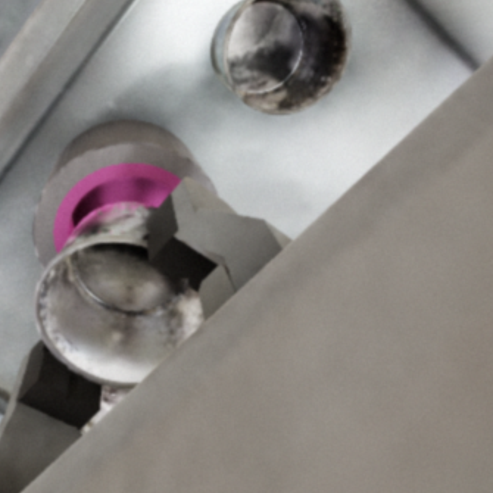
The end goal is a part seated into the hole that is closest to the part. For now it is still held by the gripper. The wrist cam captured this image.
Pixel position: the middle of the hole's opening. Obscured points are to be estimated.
x=130, y=234
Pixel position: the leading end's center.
x=132, y=259
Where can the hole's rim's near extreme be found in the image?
x=124, y=176
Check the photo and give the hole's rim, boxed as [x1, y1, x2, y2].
[67, 176, 191, 286]
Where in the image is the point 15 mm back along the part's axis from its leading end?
x=125, y=292
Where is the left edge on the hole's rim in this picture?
x=68, y=241
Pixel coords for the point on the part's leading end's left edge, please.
x=69, y=259
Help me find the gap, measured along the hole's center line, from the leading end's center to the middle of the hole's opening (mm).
13.9
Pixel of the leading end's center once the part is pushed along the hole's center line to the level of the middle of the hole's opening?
x=129, y=234
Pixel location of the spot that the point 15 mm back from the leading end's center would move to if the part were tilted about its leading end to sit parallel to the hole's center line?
x=135, y=293
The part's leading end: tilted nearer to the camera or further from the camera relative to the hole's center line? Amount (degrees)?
2 deg further
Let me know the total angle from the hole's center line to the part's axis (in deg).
10
